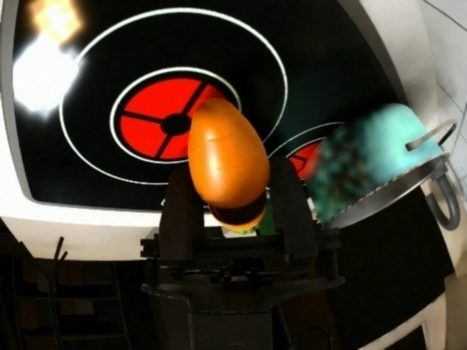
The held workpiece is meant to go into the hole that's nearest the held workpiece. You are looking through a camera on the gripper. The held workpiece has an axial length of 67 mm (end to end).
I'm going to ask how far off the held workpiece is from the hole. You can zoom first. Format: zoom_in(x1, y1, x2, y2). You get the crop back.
zoom_in(120, 50, 330, 260)
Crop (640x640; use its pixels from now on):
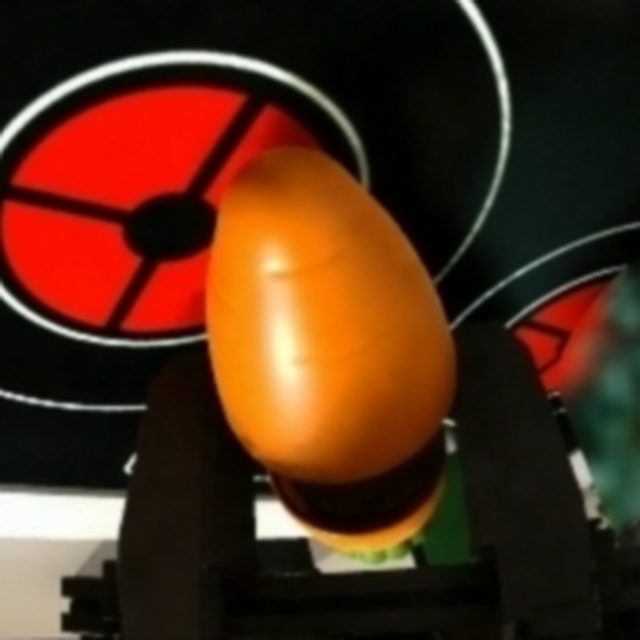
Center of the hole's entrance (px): (354, 448)
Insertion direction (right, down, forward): [0.16, 0.46, 0.87]
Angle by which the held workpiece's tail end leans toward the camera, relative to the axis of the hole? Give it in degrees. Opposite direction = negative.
-3
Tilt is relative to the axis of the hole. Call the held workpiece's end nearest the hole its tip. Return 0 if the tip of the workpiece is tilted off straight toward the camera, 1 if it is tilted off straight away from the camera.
0
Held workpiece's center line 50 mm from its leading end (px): (306, 262)
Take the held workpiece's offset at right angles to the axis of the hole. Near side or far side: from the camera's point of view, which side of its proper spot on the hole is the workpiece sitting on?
Near side
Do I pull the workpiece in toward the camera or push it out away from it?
Push it out away from the camera, 2 mm.
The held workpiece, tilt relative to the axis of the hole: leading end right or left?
Left
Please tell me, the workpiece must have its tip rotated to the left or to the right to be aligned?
To the right.
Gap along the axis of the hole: 10 mm
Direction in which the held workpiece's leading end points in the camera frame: [0.15, 0.51, 0.85]
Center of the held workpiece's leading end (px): (358, 436)
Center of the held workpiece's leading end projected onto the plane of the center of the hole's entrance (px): (365, 455)
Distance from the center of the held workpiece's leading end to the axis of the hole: 3 mm
